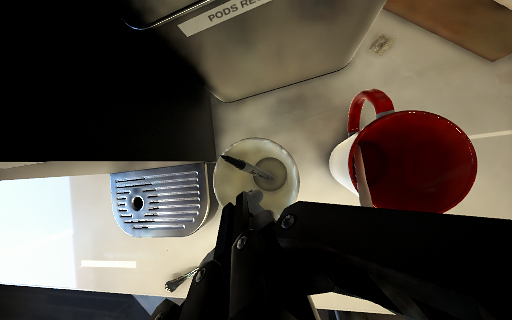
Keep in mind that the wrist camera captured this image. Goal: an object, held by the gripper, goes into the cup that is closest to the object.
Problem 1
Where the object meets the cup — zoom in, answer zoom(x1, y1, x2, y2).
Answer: zoom(180, 100, 360, 280)
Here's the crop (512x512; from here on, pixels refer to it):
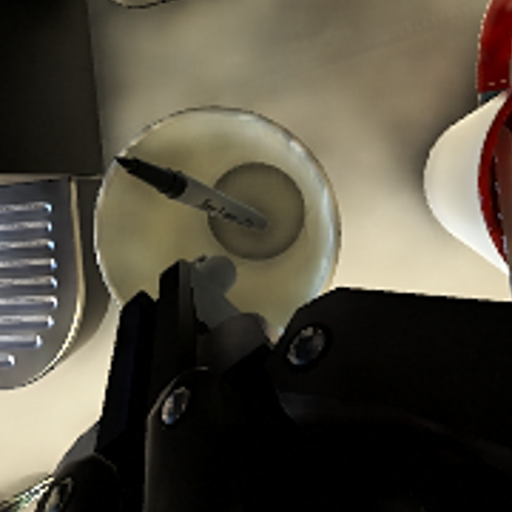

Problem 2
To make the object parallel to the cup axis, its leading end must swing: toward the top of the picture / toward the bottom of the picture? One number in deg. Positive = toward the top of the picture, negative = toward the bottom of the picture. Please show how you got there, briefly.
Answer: Leading end at (218, 274)
10 mm back along its center line: (211, 280)
If it were straight, that would be at (210, 281)
The difference has a component of 1.8 px toward the top of the picture
At about 3.44 px/mm, that's 1.8 / 3.44 = 0.5 mm
Its tail end leans asin(0.5 / 10) = 3° that way, so its leading end points toward the bottom of the picture
Final answer: 3

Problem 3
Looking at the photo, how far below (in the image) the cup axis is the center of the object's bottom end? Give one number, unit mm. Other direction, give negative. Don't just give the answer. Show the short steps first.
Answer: Leading end at (218, 274), cup at (209, 231)
Gap along the axis ≈ 14.8 mm
Pushed straight in, it lands at (227, 265)
Its miss has a component of 32.9 px toward the bottom of the picture
Scale that way ≈ 2.88 px/mm
Offset = 32.9 / 2.88 = 11.4 mm
Final answer: 11.4
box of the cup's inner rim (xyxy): [100, 115, 332, 351]
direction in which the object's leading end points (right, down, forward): [0.20, 0.06, 0.98]
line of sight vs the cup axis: 16 degrees
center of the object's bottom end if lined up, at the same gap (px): (197, 237)
